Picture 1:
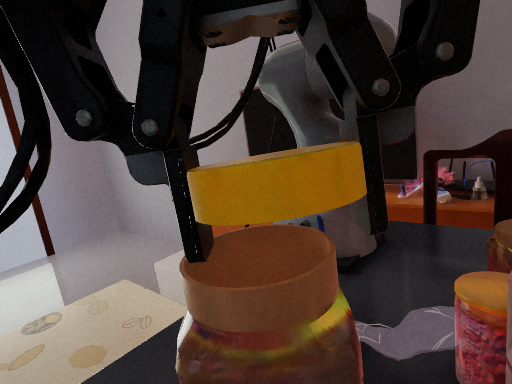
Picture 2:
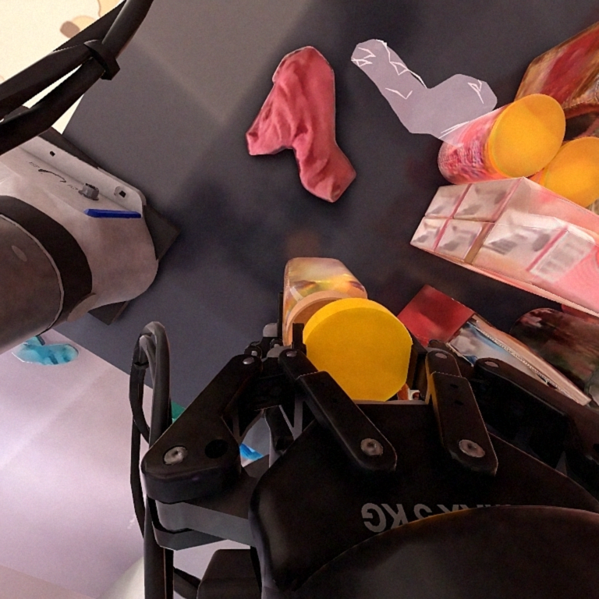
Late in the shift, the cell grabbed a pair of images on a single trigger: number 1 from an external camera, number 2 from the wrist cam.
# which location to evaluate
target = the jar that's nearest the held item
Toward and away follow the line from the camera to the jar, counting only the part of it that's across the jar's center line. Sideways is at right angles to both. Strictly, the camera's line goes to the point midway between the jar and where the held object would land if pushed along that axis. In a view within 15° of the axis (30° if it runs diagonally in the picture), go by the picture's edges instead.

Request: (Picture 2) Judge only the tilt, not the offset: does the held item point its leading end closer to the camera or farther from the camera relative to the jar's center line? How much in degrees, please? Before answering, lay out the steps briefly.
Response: If it were straight, the held item would be seen about 33° from end-on
It's seen about 28° from end-on
Its tail end leans 33 - 28 = 5° closer to the camera, so its leading end points farther from the camera
Answer: farther, 5°
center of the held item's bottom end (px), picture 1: [278, 200]
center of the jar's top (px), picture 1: [256, 249]
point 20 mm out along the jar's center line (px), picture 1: [248, 194]
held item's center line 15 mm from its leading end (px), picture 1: [271, 157]
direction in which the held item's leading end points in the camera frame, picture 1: [0.17, 0.98, 0.14]
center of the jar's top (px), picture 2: [329, 338]
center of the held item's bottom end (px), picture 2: [351, 347]
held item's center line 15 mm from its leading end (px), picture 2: [357, 361]
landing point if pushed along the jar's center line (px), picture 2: [345, 334]
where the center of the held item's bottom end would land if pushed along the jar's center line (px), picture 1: [283, 243]
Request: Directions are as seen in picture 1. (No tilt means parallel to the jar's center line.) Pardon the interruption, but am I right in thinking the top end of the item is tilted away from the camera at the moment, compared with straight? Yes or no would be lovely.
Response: Yes
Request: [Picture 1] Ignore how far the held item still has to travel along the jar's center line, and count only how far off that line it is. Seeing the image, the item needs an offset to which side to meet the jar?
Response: The left
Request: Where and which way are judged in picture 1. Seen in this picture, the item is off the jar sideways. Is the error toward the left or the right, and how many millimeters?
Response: Toward the right, 9.9 mm
